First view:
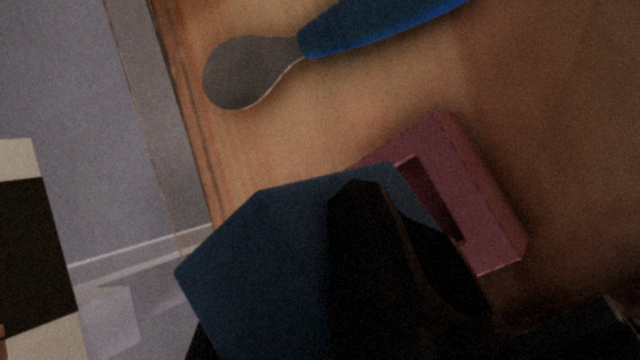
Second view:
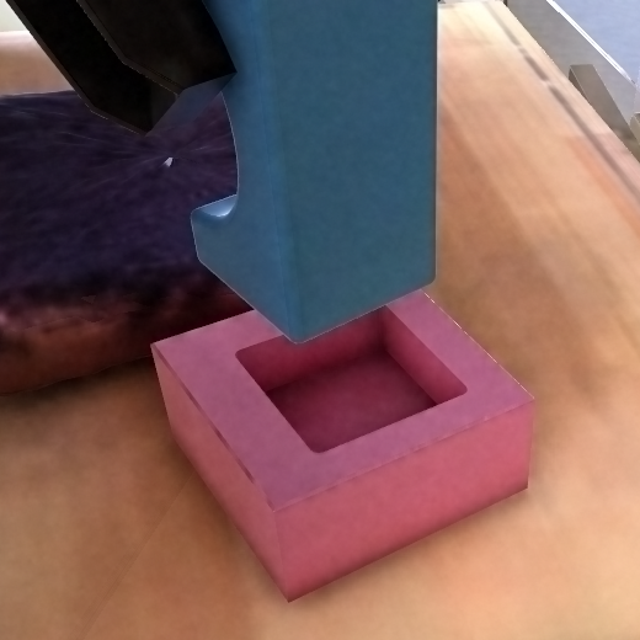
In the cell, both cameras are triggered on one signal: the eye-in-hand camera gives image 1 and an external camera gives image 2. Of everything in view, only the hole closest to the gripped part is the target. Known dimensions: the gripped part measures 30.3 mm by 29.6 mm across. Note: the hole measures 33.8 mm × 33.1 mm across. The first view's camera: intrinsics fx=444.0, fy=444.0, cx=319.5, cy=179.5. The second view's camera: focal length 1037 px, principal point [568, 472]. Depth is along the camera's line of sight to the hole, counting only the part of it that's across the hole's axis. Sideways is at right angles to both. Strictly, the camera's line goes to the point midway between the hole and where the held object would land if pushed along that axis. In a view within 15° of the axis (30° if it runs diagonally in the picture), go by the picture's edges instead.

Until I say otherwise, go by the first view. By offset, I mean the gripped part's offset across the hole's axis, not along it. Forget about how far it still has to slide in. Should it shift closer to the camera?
No
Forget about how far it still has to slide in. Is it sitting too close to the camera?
Yes
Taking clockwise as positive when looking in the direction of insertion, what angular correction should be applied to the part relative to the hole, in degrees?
7.1°
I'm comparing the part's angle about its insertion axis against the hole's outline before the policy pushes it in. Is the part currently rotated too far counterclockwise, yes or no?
Yes.
